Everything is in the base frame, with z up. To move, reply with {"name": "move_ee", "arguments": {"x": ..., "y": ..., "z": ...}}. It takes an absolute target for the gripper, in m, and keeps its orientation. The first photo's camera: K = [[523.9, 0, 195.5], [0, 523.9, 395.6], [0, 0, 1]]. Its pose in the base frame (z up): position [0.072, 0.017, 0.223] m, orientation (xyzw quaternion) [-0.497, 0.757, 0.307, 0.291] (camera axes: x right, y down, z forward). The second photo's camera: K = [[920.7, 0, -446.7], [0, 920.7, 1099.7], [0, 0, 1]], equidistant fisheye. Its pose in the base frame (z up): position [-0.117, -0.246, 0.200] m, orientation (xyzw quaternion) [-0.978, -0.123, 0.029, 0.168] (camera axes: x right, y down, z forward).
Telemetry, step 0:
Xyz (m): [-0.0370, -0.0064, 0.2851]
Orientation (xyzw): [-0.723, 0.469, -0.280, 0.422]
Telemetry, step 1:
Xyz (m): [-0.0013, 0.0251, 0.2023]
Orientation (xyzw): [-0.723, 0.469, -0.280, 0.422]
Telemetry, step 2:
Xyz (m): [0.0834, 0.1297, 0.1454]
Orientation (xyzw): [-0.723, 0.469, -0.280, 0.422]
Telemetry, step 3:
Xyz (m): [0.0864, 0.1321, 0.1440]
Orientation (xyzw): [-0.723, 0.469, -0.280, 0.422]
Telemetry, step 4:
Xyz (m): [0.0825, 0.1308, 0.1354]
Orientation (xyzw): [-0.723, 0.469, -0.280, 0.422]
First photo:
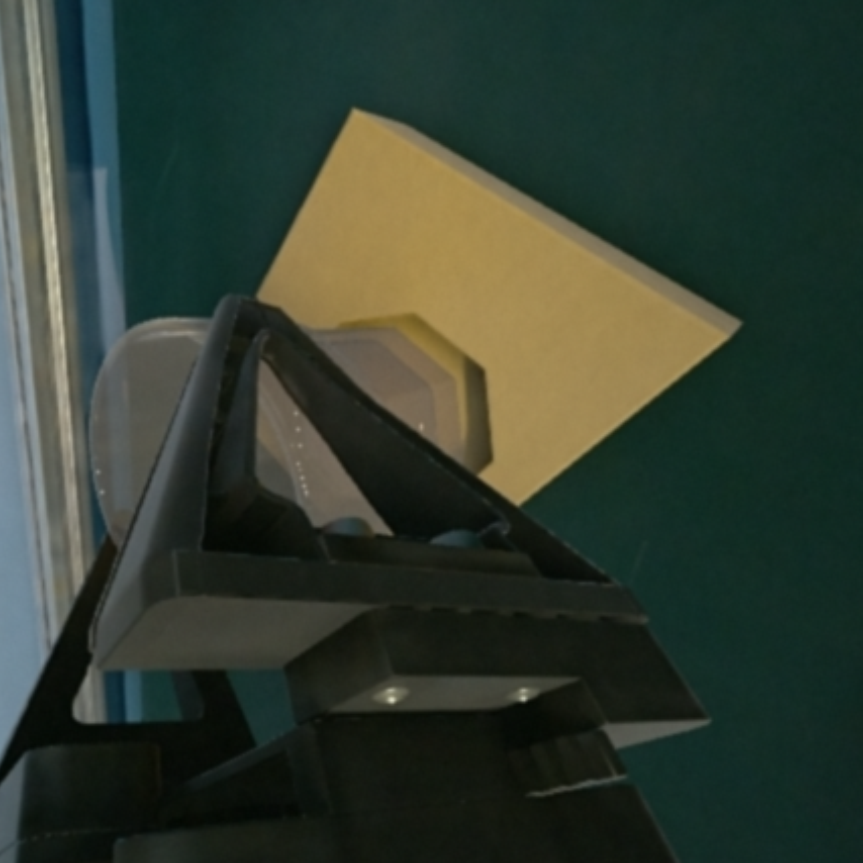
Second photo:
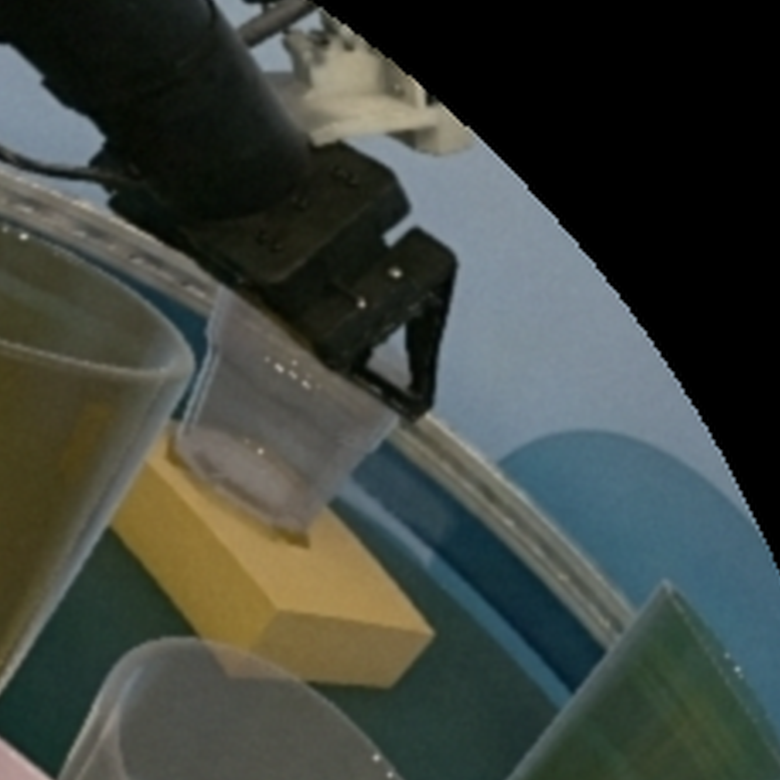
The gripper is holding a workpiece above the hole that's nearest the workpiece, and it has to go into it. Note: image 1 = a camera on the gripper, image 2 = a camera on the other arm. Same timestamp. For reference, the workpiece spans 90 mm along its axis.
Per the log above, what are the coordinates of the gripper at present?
[0.0825, 0.1308, 0.1354]

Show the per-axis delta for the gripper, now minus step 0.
[0.1195, 0.1372, -0.1497]
